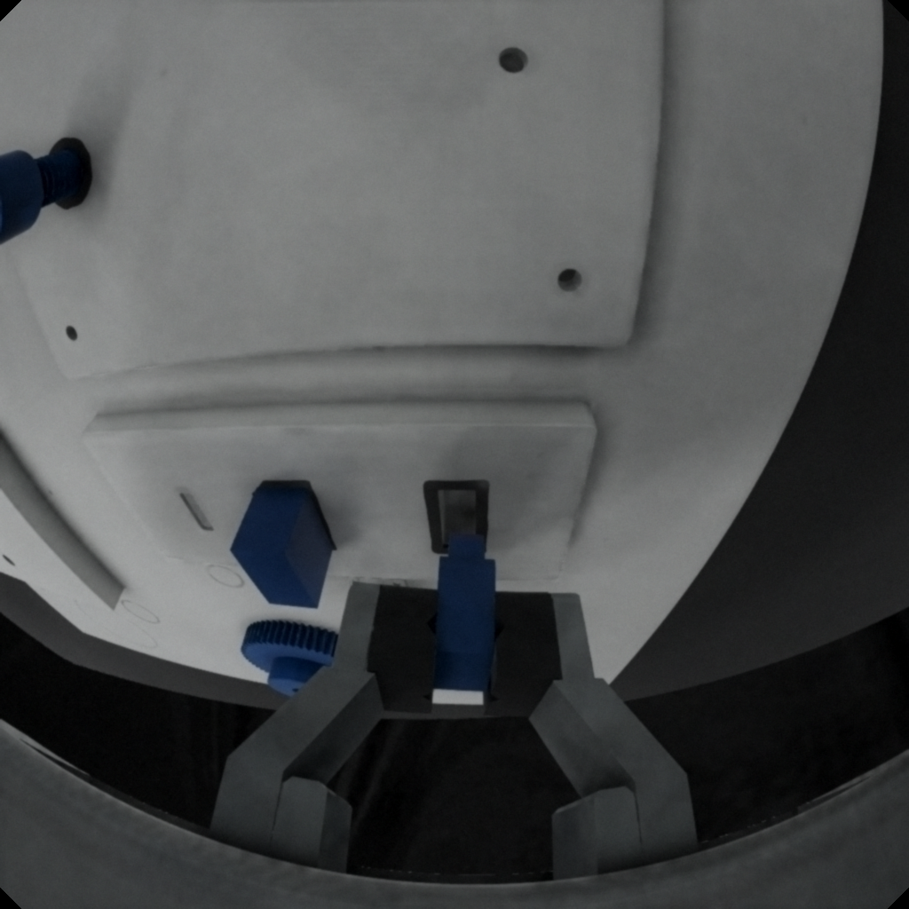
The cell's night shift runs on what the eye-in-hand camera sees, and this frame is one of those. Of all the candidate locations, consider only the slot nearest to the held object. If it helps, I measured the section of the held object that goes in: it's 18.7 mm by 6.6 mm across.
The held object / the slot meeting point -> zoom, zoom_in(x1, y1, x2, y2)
zoom_in(280, 360, 660, 740)
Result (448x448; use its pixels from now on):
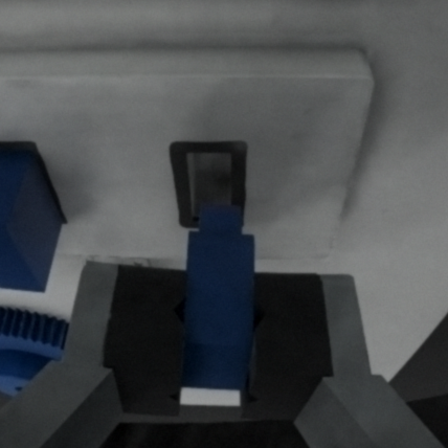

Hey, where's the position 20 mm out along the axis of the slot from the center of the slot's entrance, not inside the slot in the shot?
(206, 291)

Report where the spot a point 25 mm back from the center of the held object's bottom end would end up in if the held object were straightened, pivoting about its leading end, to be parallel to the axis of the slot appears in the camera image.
(211, 387)

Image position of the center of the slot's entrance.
(210, 189)

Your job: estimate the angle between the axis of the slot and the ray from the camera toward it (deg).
52°

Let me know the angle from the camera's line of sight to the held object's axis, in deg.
38°

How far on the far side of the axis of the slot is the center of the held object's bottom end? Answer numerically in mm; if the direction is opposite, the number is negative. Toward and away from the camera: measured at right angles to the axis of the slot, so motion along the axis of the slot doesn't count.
5.3

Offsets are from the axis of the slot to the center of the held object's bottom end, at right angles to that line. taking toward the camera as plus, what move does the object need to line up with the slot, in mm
+5.3 mm

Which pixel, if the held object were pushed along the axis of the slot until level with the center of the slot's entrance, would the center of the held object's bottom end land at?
(217, 207)

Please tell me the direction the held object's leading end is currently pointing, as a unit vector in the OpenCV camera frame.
[0.02, -0.38, 0.92]

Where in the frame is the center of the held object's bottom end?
(216, 248)

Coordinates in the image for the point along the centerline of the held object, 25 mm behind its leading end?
(214, 359)

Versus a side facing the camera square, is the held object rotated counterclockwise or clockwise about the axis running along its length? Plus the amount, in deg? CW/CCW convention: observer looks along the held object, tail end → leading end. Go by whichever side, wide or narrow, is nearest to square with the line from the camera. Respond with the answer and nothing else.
clockwise, 4°

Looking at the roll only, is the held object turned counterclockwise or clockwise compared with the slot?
clockwise

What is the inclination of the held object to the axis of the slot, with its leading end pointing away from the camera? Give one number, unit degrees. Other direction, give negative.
20

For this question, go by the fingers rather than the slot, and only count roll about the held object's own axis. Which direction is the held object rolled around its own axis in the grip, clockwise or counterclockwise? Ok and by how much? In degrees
0°

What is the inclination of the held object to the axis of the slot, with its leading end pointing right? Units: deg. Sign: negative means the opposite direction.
0
